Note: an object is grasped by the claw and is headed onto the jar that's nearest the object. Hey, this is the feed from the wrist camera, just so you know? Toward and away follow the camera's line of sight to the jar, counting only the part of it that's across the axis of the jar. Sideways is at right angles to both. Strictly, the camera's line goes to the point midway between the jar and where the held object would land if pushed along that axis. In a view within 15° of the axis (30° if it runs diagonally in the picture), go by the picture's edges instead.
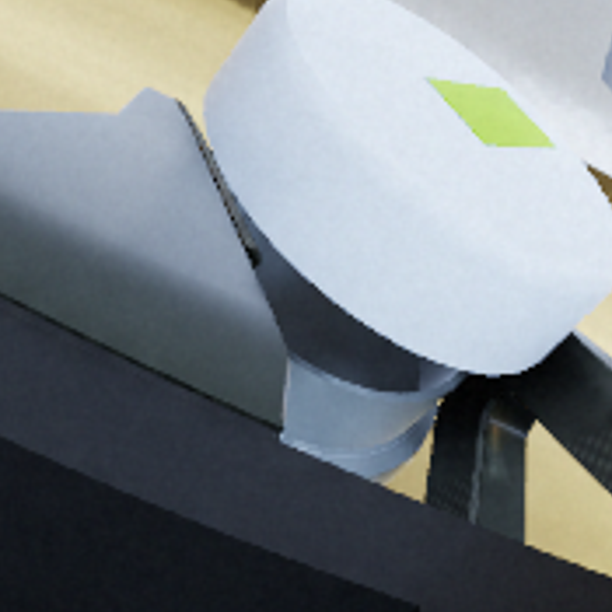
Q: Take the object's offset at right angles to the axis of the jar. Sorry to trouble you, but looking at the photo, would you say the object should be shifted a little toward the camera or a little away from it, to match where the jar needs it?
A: away
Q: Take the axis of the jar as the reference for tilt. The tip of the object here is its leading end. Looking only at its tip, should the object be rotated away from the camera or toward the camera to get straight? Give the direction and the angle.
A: Away from the camera, 8°
